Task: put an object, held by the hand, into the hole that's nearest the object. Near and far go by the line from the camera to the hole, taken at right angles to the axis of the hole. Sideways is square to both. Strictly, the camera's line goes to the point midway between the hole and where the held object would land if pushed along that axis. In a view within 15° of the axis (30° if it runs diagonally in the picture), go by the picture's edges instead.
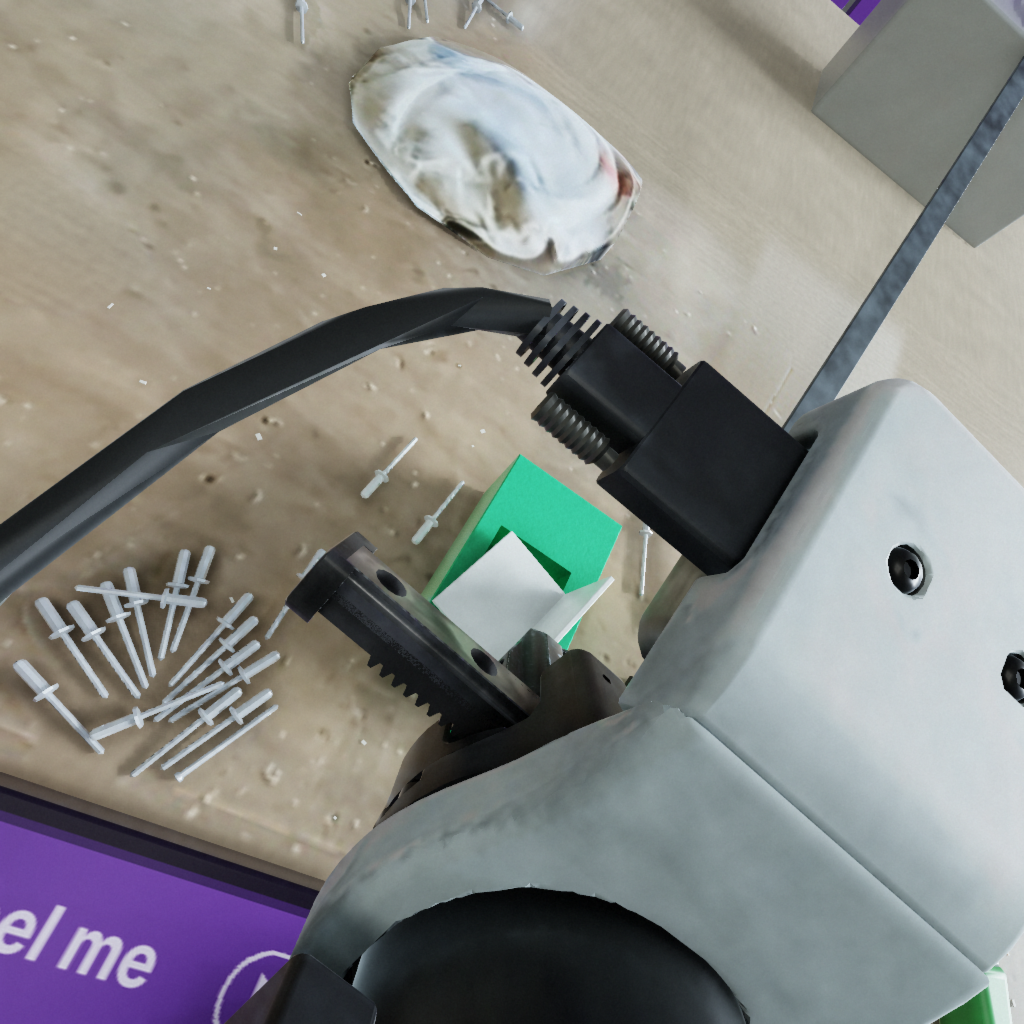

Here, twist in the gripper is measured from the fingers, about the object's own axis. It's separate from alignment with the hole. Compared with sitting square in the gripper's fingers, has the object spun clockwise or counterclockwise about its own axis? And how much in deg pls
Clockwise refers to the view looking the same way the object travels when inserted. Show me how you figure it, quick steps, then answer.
Across its leading end, its midline runs from [472, 564] to [532, 634]
Square in the fingers, that would run from [467, 569] to [536, 629]
So it's rolled about 10° clockwise
Answer: 10 degrees clockwise
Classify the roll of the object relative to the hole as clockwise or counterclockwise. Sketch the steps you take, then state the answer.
Across its leading end, its midline runs from [472, 564] to [532, 634]
Matched to the hole, that would run from [464, 574] to [539, 624]
So it's rolled about 17° clockwise
Answer: Clockwise
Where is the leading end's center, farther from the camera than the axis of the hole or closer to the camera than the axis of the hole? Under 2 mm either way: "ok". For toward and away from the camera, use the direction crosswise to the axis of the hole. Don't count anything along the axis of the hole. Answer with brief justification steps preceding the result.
Leading end at [502, 599], hole at [513, 593]
Gap along the axis ≈ 4.2 mm
Pushed straight in, it lands at [498, 602]
Its miss has a component of 17.4 px closer to the camera
Scale that way ≈ 2.41 px/mm
Offset = 17.4 / 2.41 = 7.2 mm
Answer: Closer
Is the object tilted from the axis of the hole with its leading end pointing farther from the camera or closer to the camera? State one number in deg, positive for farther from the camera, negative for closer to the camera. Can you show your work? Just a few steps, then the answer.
If it were straight, the object would be seen about 24° from end-on
It's seen about 25° from end-on
Its rear end leans 25 - 24 = 1° farther from the camera, so its leading end points closer to the camera
Answer: -1
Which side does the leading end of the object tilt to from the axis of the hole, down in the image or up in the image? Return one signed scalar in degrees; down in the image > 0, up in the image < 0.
-1
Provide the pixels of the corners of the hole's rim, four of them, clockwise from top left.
[501, 524], [571, 572], [526, 667], [447, 616]
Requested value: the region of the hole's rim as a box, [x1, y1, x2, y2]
[447, 524, 571, 667]
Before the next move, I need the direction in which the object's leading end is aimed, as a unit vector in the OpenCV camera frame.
[-0.40, 0.32, 0.86]
